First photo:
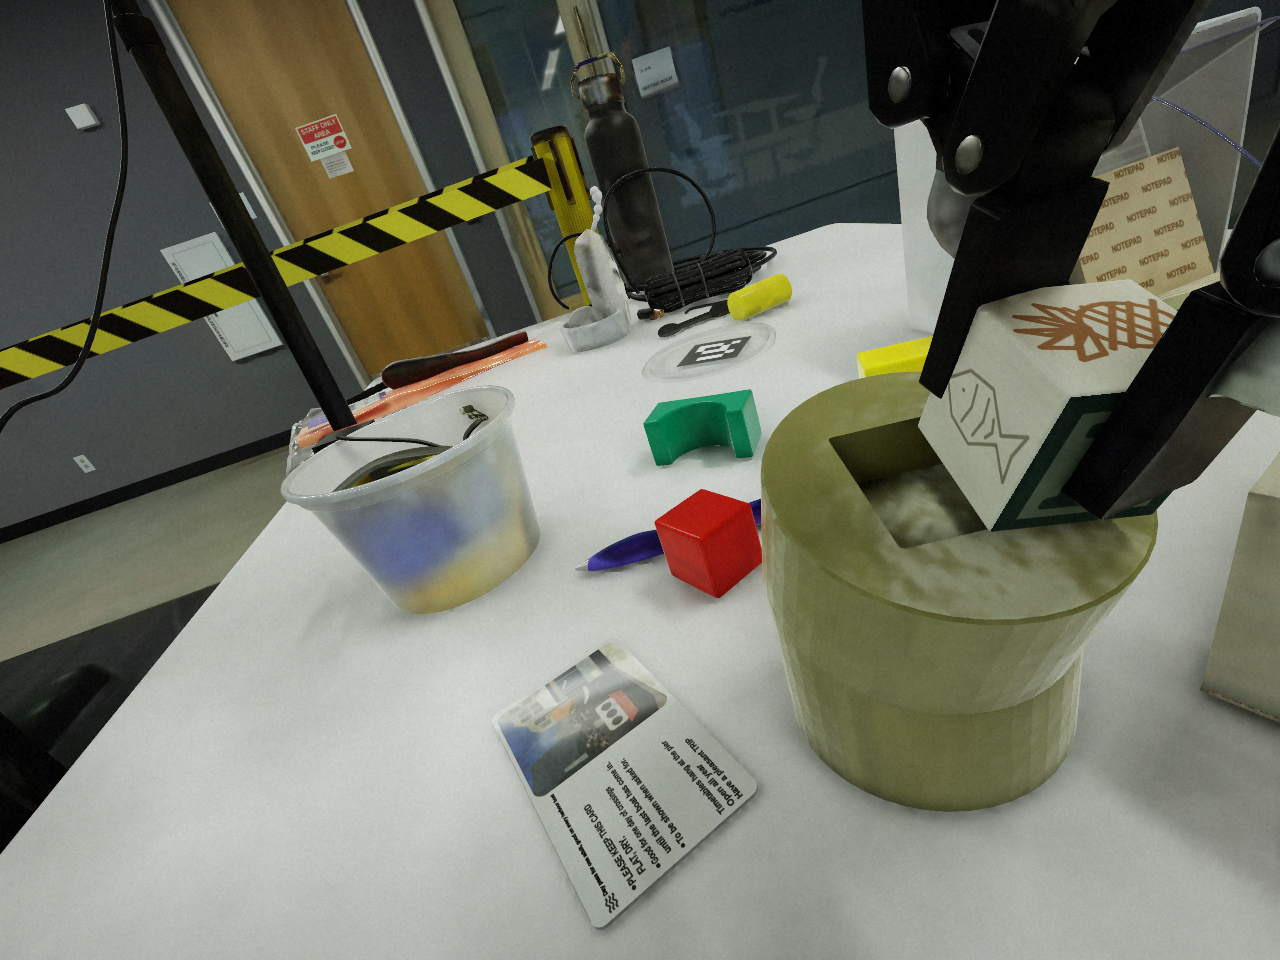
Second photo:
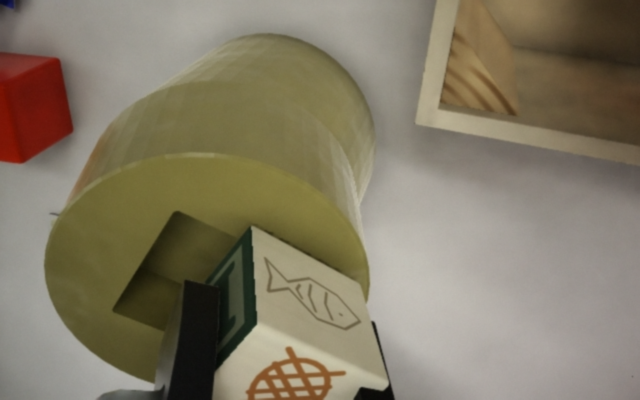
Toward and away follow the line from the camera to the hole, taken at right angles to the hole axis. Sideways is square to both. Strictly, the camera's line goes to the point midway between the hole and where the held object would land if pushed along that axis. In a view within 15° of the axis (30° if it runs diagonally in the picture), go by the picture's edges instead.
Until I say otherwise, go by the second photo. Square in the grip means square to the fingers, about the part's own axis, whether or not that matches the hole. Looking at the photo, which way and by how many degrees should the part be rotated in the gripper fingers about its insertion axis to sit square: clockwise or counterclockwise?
counterclockwise, 15°
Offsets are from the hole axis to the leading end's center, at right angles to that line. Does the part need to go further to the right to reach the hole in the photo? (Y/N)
N
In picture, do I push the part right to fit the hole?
No
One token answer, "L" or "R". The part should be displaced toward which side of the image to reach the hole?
L
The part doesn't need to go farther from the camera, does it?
Yes, it does.
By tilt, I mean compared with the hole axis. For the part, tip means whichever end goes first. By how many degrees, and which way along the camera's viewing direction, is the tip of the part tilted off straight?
4° away from the camera
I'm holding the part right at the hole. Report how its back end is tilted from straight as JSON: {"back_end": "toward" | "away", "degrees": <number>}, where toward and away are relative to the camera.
{"back_end": "toward", "degrees": 4}
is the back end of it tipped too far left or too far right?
right
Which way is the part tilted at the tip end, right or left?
Left
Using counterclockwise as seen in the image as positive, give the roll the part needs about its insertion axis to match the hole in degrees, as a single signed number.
5
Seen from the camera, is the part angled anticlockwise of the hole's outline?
No
